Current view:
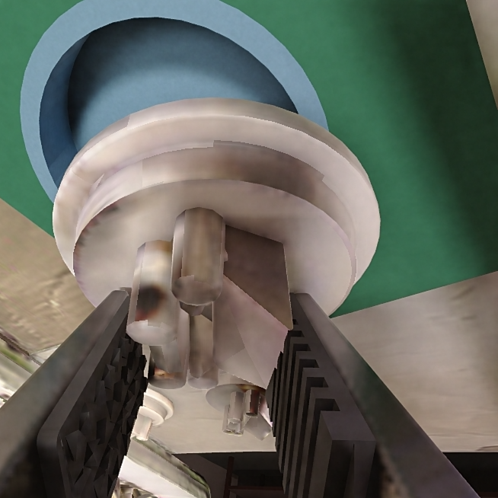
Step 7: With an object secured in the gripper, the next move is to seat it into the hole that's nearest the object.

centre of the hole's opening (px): (172, 181)
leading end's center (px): (214, 246)
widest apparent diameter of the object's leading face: 317 px
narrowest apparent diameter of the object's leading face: 224 px
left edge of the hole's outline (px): (39, 132)
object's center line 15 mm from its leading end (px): (212, 302)
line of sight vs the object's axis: 49°
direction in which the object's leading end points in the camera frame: [0.04, -0.83, 0.56]
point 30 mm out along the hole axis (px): (139, 258)
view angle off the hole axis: 37°
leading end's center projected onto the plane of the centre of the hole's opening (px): (228, 186)
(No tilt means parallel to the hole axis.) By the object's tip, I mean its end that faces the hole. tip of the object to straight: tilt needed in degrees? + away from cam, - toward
+3°
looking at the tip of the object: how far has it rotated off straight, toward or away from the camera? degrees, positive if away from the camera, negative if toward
-3°
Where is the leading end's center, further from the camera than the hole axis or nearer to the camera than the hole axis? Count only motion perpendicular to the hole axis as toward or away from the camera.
nearer
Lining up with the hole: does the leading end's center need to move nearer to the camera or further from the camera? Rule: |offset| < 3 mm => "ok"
further
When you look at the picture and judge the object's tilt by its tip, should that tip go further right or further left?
The tip should go further right.
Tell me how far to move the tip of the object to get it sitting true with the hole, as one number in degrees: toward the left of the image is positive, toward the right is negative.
-9°
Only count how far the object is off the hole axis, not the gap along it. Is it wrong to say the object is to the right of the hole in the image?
No
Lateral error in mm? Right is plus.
14.9 mm
